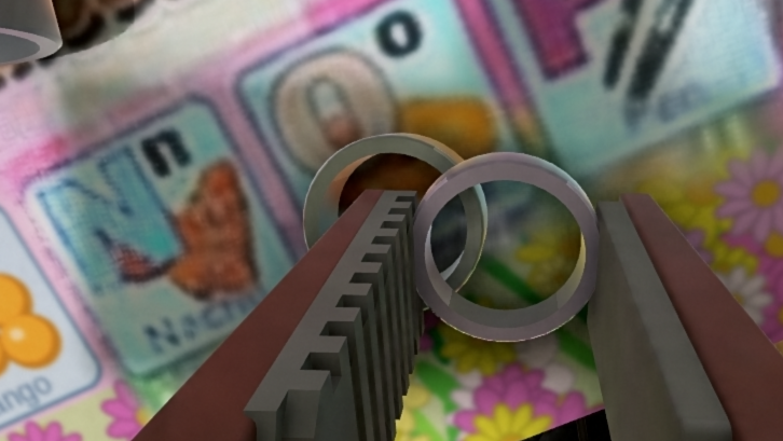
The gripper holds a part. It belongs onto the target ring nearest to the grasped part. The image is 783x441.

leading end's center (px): (505, 243)
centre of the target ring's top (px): (392, 227)
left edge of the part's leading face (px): (412, 242)
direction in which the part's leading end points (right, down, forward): [0.03, -0.36, 0.93]
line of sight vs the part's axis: 22°
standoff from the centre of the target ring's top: 2 mm
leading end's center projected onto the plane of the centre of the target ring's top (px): (505, 239)
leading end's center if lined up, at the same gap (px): (389, 230)
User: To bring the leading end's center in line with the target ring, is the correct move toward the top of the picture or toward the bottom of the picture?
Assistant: up
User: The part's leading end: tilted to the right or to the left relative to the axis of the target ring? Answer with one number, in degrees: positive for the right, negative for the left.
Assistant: 0
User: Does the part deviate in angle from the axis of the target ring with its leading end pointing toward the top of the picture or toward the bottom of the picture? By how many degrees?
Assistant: up, 9°
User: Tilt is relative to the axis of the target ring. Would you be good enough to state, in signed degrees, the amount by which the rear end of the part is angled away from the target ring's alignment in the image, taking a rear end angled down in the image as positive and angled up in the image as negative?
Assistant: +9°
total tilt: 9°
